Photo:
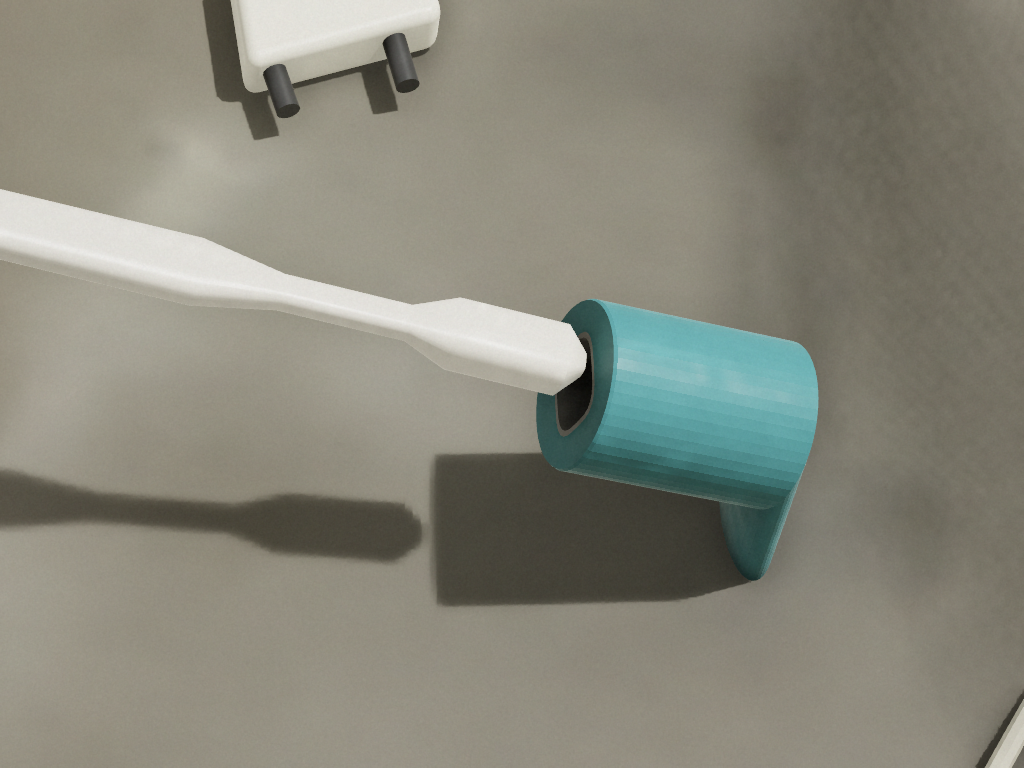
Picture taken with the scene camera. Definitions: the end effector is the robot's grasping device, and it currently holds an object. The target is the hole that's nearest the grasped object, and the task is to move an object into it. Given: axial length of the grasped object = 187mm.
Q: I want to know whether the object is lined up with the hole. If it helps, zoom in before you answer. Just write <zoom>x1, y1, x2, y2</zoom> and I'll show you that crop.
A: <zoom>390, 120, 770, 500</zoom>
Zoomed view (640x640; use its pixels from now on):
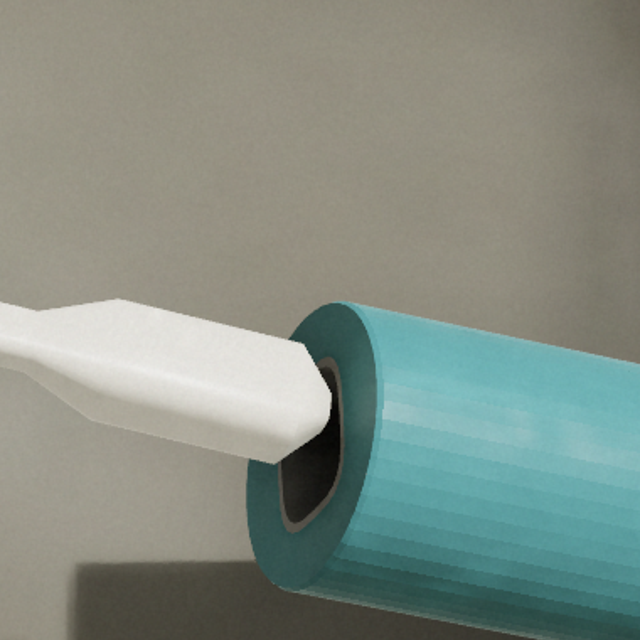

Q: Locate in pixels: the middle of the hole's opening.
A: (310, 444)

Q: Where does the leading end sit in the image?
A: (324, 412)

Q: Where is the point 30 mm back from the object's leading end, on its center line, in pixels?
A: (49, 346)

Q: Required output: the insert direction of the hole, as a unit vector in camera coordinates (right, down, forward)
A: [0.90, 0.18, 0.40]

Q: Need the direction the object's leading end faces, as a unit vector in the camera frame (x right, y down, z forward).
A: [0.94, 0.23, 0.24]

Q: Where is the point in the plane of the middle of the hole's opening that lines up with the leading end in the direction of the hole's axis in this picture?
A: (341, 416)

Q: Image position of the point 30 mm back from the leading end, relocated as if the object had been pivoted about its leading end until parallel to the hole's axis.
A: (61, 358)

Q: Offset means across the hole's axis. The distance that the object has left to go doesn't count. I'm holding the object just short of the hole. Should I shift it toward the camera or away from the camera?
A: I should shift it away from the camera.

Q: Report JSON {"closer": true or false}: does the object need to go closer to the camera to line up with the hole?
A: {"closer": false}

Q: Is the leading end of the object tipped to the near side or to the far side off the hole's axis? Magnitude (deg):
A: Near side, 9.5 deg

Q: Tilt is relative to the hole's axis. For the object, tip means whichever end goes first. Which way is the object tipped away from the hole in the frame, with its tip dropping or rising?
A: dropping

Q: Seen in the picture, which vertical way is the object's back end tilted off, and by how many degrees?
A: Up, 2.0°
